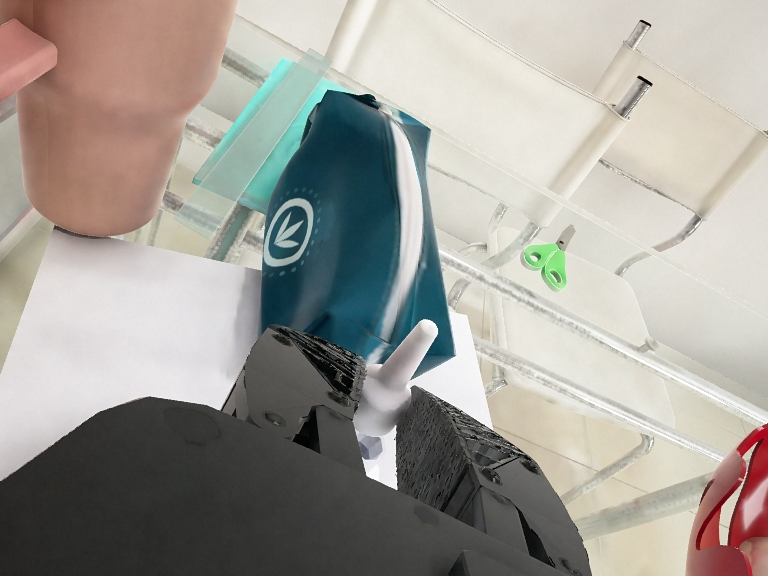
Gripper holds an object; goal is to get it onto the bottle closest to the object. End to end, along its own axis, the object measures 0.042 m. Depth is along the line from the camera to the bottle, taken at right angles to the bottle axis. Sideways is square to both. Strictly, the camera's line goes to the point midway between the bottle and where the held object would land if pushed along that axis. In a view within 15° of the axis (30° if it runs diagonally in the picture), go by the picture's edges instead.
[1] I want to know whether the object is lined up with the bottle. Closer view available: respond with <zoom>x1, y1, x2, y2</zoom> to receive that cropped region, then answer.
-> <zoom>250, 290, 460, 500</zoom>
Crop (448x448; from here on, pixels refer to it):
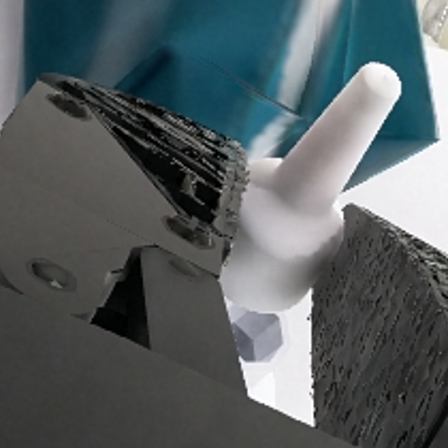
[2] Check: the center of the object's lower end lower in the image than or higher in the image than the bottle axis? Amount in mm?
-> 8.5 mm higher
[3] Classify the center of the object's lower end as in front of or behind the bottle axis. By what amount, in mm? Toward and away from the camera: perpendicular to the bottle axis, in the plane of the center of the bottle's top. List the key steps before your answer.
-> Leading end at [250, 261], bottle at [253, 330]
Gap along the axis ≈ 23.6 mm
Pushed straight on, it lands at [191, 317]
Its miss has a component of 40.1 px toward the viewer
Scale that way ≈ 5.14 px/mm
Offset = 40.1 / 5.14 = 7.8 mm
Answer: 7.8 mm in front
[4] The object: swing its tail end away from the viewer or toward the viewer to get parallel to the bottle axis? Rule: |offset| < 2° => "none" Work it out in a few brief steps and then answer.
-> Leading end at [250, 261]
30 mm back along its center line: [341, 135]
If it were straight, that would be at [344, 174]
The difference has a component of 26.7 px away from the viewer
At about 5.47 px/mm, that's 26.7 / 5.47 = 4.9 mm
Its tail end leans asin(4.9 / 30) = 9° that way, so its leading end points toward the viewer
Answer: toward
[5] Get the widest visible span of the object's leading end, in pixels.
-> 127
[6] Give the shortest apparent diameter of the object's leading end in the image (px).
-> 91
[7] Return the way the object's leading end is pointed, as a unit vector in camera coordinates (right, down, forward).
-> [-0.44, 0.71, 0.54]
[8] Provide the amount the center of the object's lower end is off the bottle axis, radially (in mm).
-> 11.5
